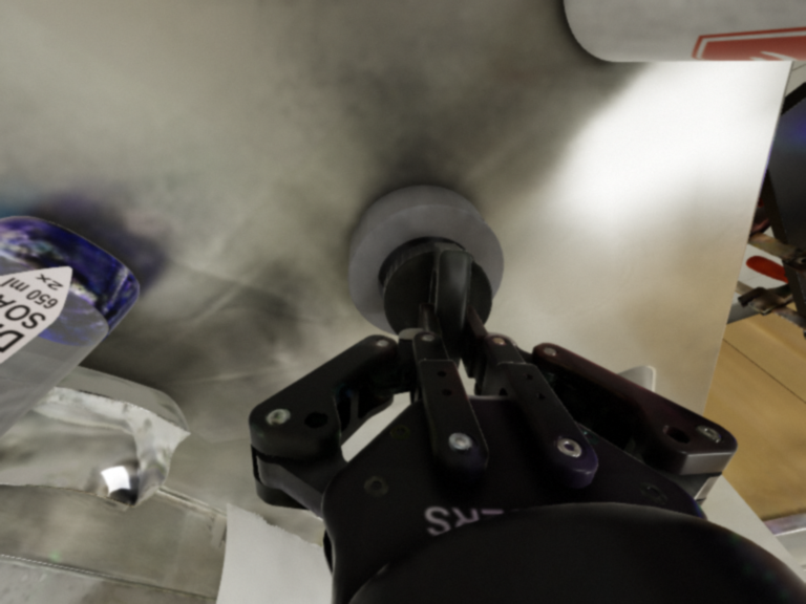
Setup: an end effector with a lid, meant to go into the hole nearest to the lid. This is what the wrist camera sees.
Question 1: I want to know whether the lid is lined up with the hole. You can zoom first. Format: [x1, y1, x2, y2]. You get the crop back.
[320, 220, 550, 450]
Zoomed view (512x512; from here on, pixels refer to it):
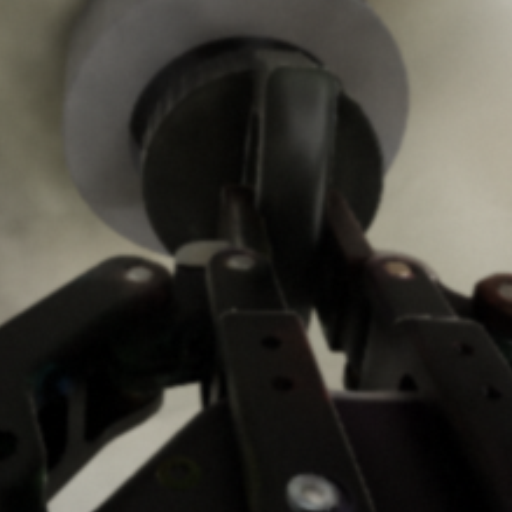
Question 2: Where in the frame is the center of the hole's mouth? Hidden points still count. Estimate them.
(237, 137)
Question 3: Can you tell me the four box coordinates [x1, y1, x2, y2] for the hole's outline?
[128, 36, 346, 220]
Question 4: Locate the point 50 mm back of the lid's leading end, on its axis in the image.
(277, 236)
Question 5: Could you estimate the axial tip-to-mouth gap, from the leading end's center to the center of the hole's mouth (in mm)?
13 mm
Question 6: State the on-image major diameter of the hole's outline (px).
221 px
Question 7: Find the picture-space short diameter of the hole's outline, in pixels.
181 px
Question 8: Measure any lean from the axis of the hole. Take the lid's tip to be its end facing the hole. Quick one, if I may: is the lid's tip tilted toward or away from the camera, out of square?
Away
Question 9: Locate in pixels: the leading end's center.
(254, 158)
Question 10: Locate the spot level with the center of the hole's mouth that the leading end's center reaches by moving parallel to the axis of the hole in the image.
(247, 135)
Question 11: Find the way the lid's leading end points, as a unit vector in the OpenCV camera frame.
[-0.02, -0.40, 0.91]
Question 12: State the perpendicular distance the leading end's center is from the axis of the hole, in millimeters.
3 mm
